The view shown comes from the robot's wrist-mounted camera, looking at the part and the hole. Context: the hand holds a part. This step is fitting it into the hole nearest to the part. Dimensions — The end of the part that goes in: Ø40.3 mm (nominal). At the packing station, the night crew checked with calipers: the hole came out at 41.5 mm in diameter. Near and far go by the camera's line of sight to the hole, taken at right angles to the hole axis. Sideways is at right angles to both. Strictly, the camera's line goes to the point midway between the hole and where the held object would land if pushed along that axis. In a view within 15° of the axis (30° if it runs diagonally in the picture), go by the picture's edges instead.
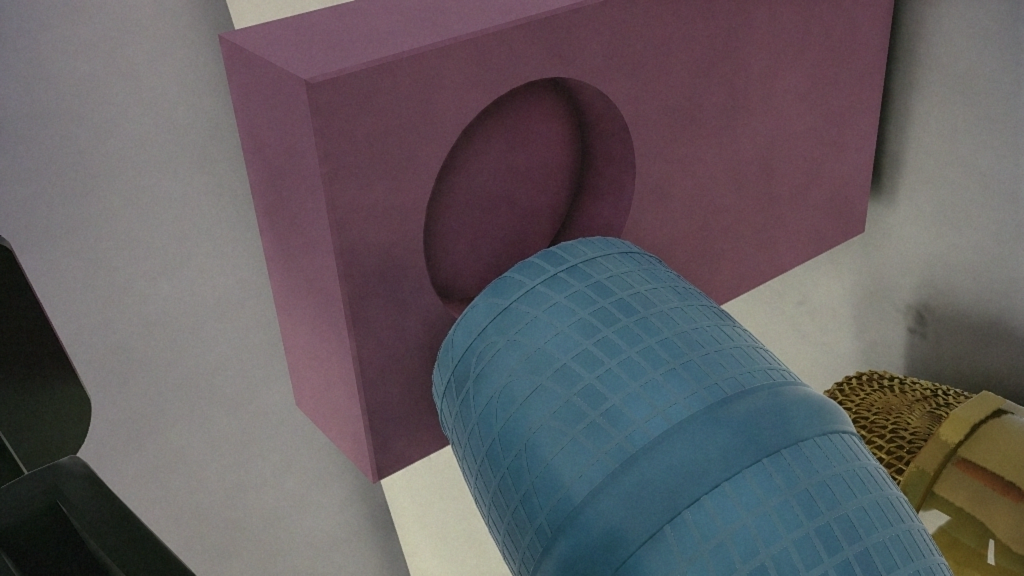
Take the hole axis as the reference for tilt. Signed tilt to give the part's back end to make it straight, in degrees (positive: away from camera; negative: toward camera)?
-8.8°
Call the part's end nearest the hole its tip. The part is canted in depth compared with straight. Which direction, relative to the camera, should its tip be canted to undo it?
Away from the camera
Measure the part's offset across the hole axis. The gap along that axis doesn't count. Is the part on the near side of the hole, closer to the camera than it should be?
Yes
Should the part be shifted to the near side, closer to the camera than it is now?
No
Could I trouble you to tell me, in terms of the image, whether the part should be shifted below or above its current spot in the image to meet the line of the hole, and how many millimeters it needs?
Above, 15 mm
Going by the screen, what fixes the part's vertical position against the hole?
Bring it higher
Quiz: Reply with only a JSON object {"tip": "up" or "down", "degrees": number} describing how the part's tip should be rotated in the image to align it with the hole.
{"tip": "down", "degrees": 16.5}
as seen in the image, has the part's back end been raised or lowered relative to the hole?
it's been lowered.
